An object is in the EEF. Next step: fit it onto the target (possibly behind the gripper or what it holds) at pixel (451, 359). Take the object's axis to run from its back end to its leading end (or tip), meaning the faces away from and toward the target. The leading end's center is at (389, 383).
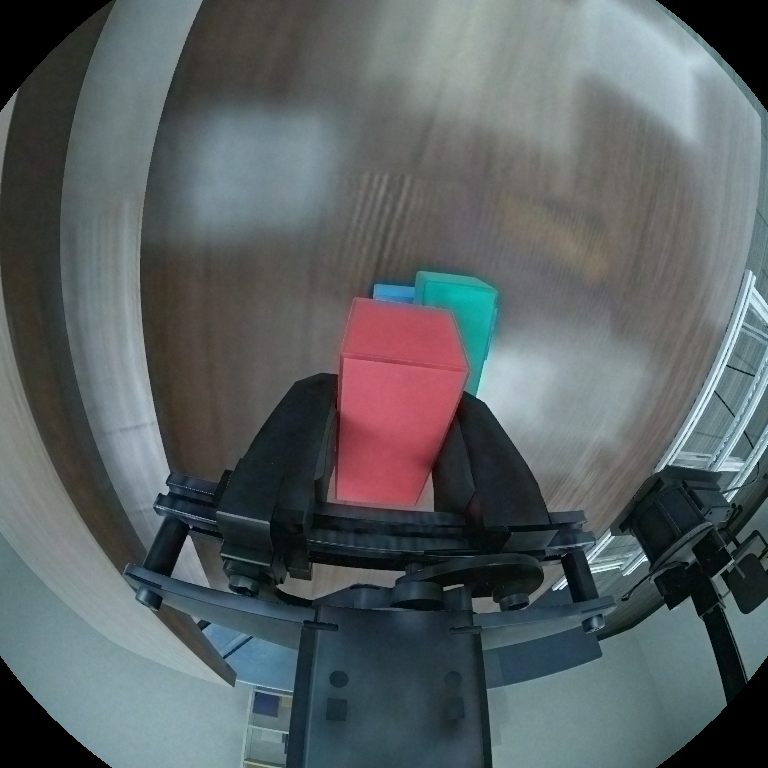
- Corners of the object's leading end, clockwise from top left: (353, 296), (453, 310), (413, 445), (342, 437)
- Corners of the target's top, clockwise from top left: (425, 280), (500, 290), (470, 423), (406, 420)
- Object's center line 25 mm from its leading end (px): (387, 440)
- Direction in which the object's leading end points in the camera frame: [0.03, -0.64, 0.77]
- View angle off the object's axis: 39°
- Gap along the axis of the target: 20 mm
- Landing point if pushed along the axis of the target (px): (387, 359)
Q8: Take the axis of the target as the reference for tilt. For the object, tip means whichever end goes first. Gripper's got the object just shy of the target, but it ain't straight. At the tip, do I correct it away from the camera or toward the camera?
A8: Away
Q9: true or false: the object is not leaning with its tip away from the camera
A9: true
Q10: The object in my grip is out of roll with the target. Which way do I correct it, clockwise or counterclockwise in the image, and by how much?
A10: Counterclockwise, by 3°.
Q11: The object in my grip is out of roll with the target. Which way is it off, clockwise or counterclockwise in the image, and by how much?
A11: Clockwise, by 3°.
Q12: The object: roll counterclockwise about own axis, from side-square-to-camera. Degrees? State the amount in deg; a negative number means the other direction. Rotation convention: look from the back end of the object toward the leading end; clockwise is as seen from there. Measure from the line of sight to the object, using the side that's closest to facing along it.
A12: -7
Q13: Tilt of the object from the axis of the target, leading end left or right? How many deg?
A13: Right, 6°
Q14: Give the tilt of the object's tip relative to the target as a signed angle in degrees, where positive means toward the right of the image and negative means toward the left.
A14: +6°
